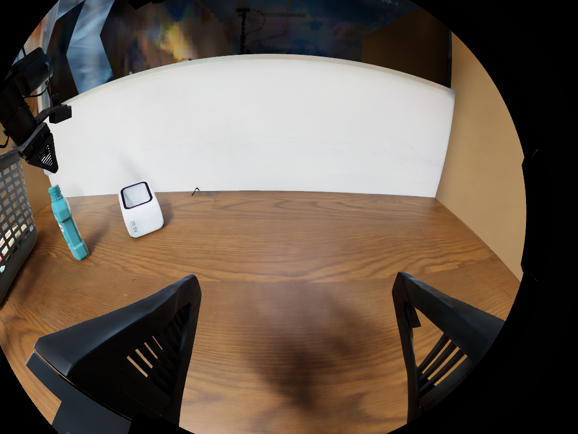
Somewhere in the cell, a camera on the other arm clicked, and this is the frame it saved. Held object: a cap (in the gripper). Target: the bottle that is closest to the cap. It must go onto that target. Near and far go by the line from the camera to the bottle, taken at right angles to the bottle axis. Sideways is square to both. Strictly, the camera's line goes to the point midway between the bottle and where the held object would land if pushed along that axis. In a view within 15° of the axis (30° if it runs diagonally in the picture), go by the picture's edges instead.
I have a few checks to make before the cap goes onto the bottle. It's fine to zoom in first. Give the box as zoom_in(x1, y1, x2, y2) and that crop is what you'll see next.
zoom_in(0, 120, 100, 220)
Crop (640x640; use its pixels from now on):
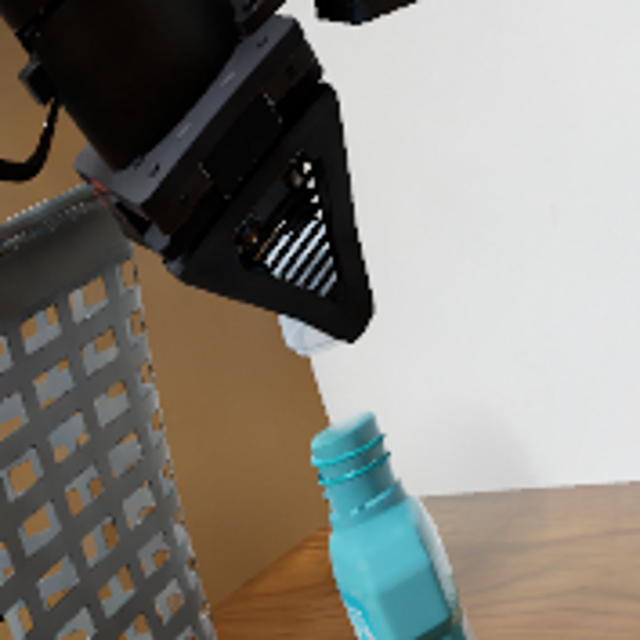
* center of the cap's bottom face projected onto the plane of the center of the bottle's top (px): (357, 417)
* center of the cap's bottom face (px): (332, 330)
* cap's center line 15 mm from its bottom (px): (320, 287)
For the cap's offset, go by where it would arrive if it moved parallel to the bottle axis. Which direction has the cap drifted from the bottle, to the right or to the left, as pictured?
It has drifted to the right.
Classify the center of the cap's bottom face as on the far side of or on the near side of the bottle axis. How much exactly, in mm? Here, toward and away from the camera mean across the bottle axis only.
Can't tell exactly from this view: somewhere between 11 mm to the near side and 18 mm to the far side. A closer look or another angle would help.
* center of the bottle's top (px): (341, 426)
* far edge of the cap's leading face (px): (327, 315)
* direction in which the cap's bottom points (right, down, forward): [-0.24, 0.76, 0.60]
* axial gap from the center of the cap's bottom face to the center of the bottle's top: 30 mm
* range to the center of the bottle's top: 53.3 cm
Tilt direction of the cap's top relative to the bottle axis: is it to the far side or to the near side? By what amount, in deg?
14° to the near side
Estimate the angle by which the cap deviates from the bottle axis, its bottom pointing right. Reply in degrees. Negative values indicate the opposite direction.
+1
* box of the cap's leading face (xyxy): [294, 306, 370, 355]
